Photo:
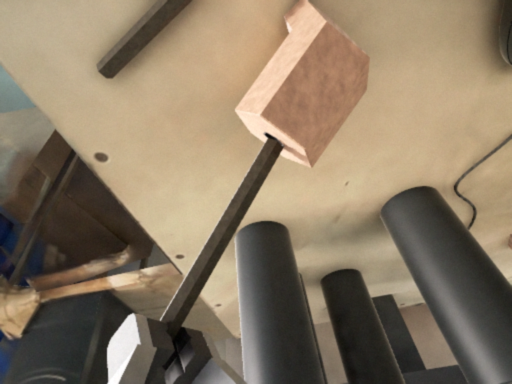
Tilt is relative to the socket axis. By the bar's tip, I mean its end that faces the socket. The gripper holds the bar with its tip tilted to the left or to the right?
The tip is tilted to the left.

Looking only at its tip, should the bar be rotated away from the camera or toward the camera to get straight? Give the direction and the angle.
Toward the camera, 9°

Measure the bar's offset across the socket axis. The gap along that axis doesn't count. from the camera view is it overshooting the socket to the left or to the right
to the right

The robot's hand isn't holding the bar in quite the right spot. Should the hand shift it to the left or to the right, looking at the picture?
It should shift it to the left.
